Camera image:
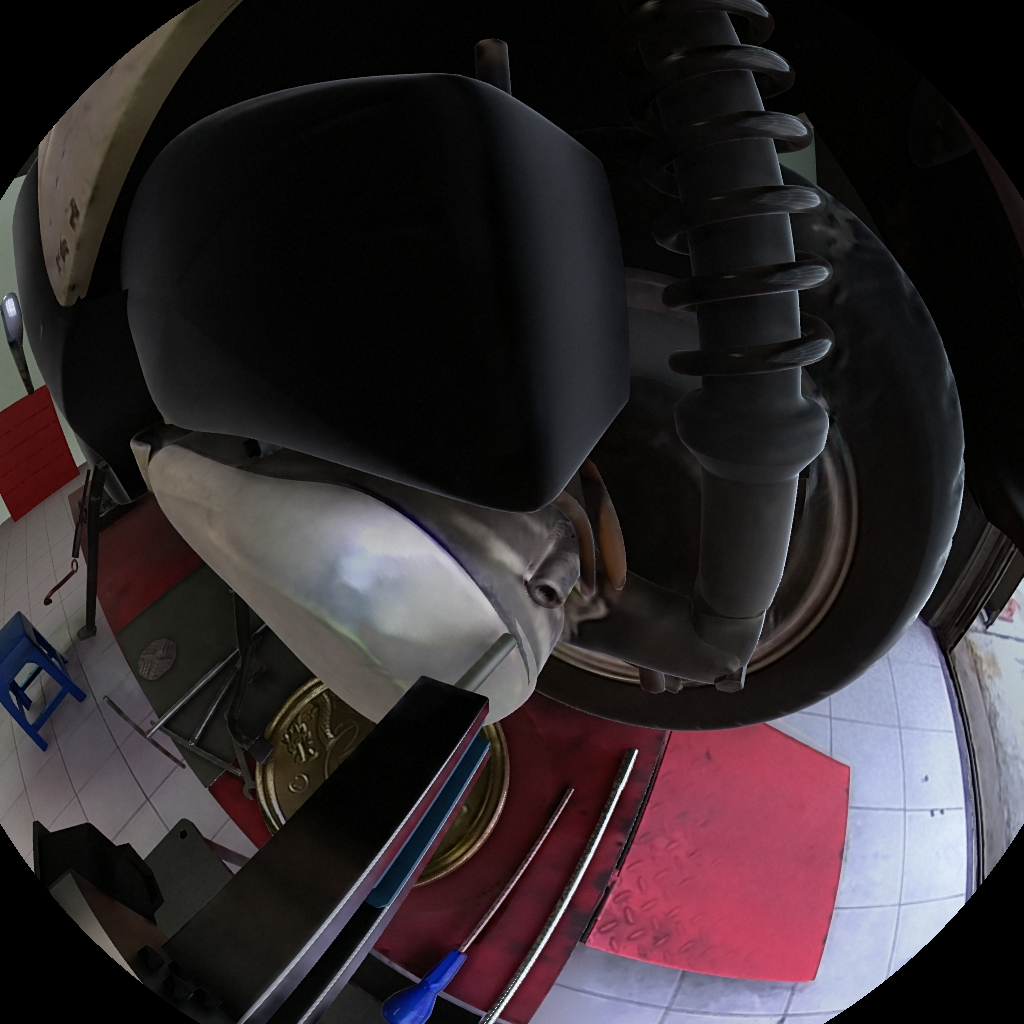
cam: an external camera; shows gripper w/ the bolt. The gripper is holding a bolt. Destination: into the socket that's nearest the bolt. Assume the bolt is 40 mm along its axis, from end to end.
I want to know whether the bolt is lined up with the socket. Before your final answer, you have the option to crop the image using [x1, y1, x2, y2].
[410, 540, 580, 710]
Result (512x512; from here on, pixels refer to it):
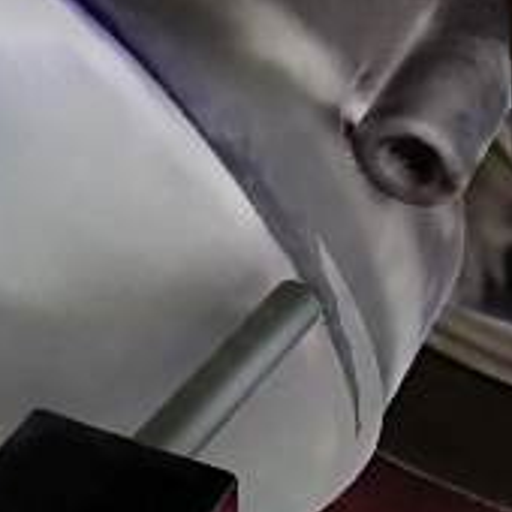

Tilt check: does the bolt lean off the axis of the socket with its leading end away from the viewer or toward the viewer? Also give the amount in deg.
away, 9°

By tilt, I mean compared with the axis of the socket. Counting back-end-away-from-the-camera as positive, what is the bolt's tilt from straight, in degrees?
-9 degrees

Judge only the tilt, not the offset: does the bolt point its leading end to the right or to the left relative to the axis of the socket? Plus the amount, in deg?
right, 6°

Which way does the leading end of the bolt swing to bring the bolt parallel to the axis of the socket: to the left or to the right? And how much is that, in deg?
left, 6°

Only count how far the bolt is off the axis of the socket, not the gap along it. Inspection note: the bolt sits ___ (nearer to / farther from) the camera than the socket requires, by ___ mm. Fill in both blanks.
Farther from, 4.4 mm

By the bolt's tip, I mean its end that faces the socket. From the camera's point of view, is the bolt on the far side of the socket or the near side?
The far side
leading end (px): (301, 299)
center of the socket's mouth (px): (405, 164)
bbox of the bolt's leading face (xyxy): [277, 277, 324, 320]
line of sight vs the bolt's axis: 50°
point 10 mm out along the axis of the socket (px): (368, 221)
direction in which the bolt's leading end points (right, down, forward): [0.50, -0.34, 0.79]
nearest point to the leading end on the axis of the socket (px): (325, 288)
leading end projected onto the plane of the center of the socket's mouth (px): (381, 177)
